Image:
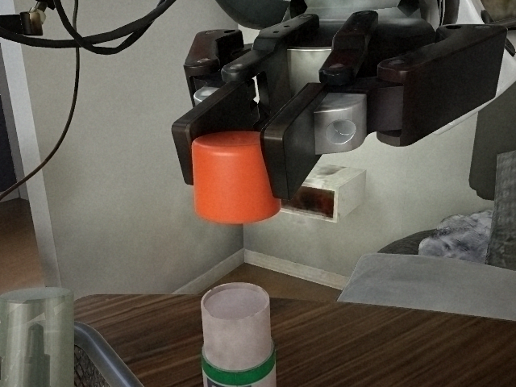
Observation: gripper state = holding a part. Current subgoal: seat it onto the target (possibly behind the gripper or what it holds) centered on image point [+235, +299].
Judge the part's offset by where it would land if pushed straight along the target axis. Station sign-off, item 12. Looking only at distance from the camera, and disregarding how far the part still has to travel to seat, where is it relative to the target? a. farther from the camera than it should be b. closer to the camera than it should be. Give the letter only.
b

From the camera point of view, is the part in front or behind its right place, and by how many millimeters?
In front, 3.4 mm

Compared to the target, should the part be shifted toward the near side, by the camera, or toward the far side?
Toward the far side, 3.4 mm.

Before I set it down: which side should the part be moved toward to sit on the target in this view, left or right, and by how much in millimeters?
Left, 2.6 millimeters
